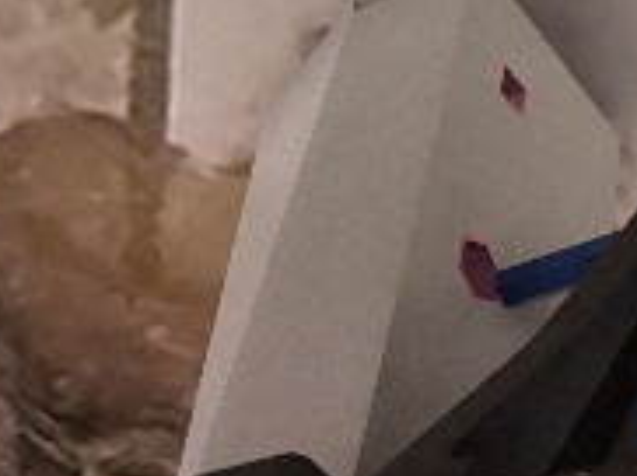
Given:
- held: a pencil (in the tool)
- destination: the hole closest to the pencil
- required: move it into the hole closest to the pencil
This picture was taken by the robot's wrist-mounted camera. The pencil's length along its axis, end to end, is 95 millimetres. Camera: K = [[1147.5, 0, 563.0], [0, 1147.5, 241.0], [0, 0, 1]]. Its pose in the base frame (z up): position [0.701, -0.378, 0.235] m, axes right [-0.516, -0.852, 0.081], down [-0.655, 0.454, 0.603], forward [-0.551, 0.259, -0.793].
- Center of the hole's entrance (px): (480, 270)
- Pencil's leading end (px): (506, 289)
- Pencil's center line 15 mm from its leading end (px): (580, 266)
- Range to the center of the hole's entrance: 19.6 cm
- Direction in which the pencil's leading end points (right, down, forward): [-0.84, 0.28, 0.46]
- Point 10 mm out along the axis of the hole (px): (529, 254)
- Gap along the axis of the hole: 1.8 mm
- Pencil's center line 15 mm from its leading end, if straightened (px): (580, 265)
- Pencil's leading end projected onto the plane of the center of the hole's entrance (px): (497, 292)
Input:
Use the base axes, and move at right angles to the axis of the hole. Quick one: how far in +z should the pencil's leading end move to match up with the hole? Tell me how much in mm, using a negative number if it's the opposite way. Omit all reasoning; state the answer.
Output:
-0.5
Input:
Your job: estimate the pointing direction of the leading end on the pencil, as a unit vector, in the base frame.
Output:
[-0.01, 0.97, -0.26]
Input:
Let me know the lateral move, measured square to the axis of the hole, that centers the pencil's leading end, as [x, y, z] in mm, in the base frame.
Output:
[5.4, -0.1, -0.5]
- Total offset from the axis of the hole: 5.4 mm
